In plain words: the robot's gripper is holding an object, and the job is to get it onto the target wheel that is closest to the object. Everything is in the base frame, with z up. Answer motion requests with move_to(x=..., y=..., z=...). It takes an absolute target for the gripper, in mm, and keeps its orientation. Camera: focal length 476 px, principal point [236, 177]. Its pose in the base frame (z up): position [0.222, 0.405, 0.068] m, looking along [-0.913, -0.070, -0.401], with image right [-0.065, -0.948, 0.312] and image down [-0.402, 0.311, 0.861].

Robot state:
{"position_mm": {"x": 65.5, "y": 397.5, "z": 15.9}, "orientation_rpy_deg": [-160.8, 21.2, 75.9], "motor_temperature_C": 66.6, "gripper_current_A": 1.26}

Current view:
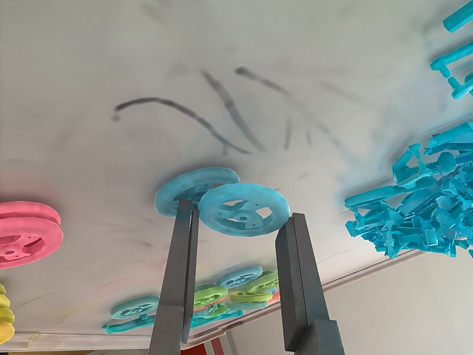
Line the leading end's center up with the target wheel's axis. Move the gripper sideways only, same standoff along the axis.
move_to(x=64.0, y=411.0, z=15.9)
